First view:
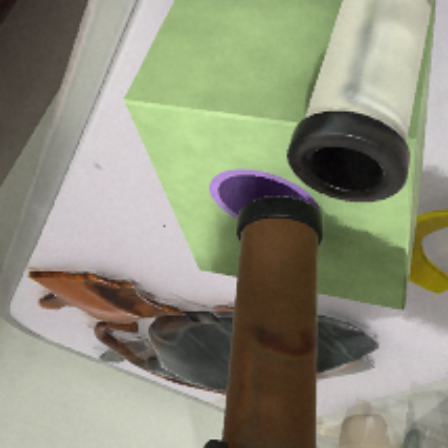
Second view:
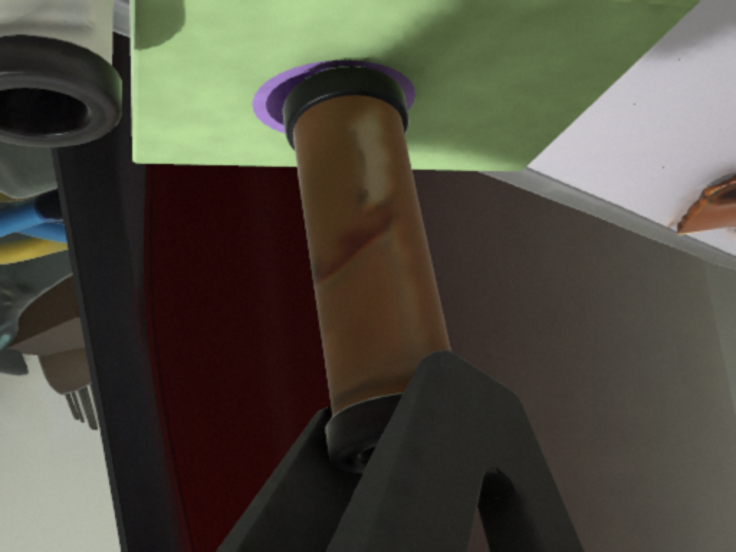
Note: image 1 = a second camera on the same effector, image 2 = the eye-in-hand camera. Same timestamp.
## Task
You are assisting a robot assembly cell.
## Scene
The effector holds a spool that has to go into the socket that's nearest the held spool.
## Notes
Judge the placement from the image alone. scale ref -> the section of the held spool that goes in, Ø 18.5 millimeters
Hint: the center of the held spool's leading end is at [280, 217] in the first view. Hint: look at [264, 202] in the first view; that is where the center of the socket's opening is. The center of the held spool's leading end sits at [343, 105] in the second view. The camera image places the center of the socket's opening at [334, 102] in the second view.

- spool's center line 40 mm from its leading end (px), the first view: [269, 419]
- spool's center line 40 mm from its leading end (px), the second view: [377, 350]
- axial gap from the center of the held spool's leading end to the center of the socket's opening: 2.9 mm
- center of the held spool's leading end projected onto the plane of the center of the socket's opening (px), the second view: [342, 88]
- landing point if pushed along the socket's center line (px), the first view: [283, 206]
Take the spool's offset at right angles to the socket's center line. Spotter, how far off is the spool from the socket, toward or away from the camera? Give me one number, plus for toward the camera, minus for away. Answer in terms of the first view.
+0.9 mm
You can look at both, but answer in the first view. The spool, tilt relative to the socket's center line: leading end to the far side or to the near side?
far side
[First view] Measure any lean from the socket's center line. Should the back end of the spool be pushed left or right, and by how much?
Left, 11°
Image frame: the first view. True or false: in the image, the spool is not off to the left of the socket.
True
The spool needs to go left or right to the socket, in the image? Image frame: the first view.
Left
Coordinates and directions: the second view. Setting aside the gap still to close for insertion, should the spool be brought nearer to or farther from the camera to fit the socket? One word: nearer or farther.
farther
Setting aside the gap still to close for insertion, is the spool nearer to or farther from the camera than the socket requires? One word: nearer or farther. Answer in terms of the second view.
nearer
